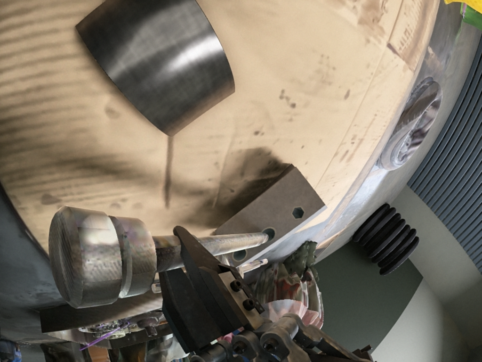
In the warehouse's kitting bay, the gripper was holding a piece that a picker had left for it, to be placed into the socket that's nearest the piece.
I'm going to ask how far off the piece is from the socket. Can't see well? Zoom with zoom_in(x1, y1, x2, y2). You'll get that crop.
zoom_in(210, 180, 310, 280)
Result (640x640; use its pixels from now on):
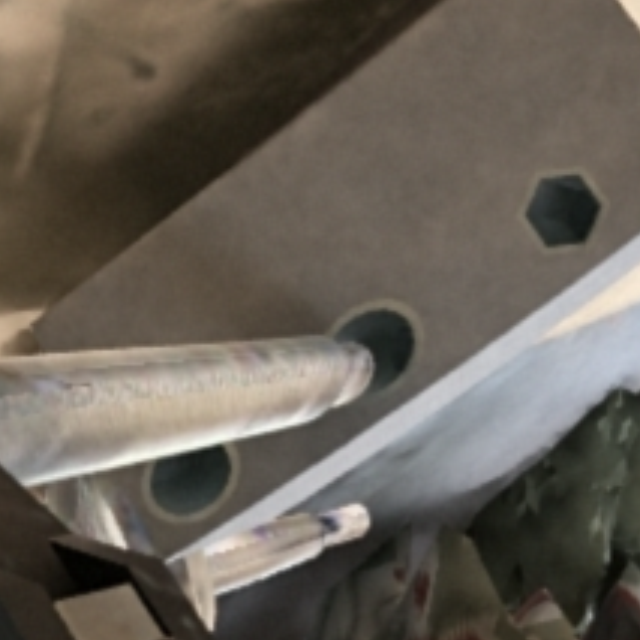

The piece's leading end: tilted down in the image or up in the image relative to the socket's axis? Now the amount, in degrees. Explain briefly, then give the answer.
Leading end at x=340, y=374
50 mm back along its center line: x=201, y=397
If it were straight, that would be at x=207, y=399
The difference has a component of 2.5 px up in the image
At about 7.71 px/mm, that's 2.5 / 7.71 = 0.3 mm
Its back end leans asin(0.3 / 50) = 0° that way
Answer: 0°

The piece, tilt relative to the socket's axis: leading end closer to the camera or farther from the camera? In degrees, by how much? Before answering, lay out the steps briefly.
If it were straight, the piece would be seen about 20° from end-on
It's seen about 21° from end-on
Its back end leans 21 - 20 = 1° farther from the camera, so its leading end points closer to the camera
Answer: closer, 1°

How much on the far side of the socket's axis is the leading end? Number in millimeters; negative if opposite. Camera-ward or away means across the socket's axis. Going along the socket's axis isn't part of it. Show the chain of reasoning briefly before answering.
Leading end at x=340, y=374, socket at x=369, y=352
Gap along the axis ≈ 5.0 mm
Pushed straight in, it lands at x=351, y=372
Its miss has a component of 20.9 px farther from the camera
Scale that way ≈ 5.71 px/mm
Offset = 20.9 / 5.71 = 3.7 mm
Answer: 3.7

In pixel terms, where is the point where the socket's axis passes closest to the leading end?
x=358, y=354
